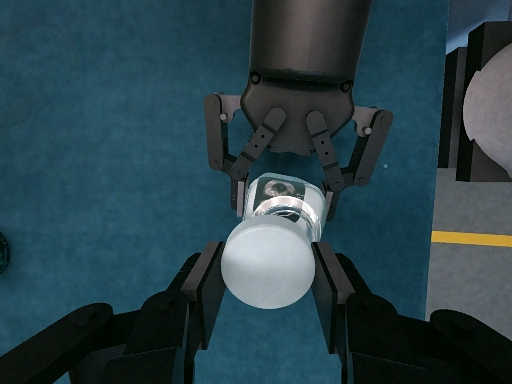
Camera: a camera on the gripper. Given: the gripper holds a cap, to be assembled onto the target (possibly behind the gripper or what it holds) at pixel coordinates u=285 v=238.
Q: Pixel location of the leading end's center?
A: (267, 255)
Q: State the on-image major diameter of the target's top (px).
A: 59
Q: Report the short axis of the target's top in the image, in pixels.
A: 56
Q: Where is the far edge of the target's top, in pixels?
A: (287, 267)
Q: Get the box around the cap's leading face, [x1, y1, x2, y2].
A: [224, 214, 311, 292]
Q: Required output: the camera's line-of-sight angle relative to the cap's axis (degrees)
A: 29
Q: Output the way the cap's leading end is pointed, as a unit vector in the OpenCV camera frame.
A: [0.06, -0.25, 0.97]
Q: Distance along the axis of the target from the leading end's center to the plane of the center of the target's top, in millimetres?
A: 26.0 mm
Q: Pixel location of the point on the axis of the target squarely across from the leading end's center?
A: (288, 255)
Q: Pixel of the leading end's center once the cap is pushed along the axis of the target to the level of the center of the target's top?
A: (268, 238)
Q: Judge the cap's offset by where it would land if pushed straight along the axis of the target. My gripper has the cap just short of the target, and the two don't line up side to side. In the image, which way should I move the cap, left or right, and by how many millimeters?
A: Right, 9.2 mm
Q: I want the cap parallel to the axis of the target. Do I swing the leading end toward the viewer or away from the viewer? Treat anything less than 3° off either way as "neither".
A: Away
